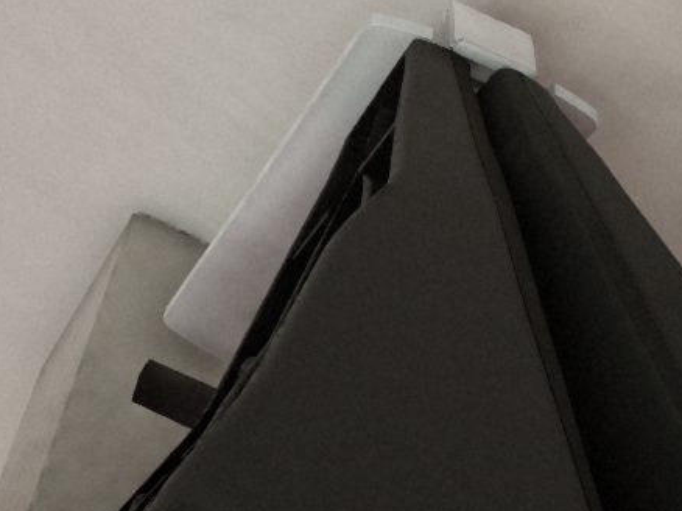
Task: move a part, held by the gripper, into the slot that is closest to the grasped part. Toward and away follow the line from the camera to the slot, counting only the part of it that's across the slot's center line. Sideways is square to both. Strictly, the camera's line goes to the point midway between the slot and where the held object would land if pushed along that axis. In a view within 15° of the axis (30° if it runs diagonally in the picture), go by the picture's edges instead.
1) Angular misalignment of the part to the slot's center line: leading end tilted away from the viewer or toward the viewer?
away
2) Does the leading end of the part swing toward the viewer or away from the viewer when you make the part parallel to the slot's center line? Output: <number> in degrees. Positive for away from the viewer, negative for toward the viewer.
-3
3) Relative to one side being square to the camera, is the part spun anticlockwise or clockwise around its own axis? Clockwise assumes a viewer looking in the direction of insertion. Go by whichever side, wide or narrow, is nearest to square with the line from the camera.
anticlockwise
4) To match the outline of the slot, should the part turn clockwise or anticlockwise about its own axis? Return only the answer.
clockwise
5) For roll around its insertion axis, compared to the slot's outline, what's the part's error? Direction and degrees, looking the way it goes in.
Counterclockwise 2°
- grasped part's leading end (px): (242, 360)
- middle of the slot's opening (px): (232, 421)
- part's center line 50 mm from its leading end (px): (429, 134)
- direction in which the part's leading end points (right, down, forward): [-0.36, 0.61, 0.71]
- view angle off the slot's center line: 37°
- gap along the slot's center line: 13.5 mm
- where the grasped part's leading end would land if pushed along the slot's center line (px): (202, 408)
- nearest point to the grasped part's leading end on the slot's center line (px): (273, 374)
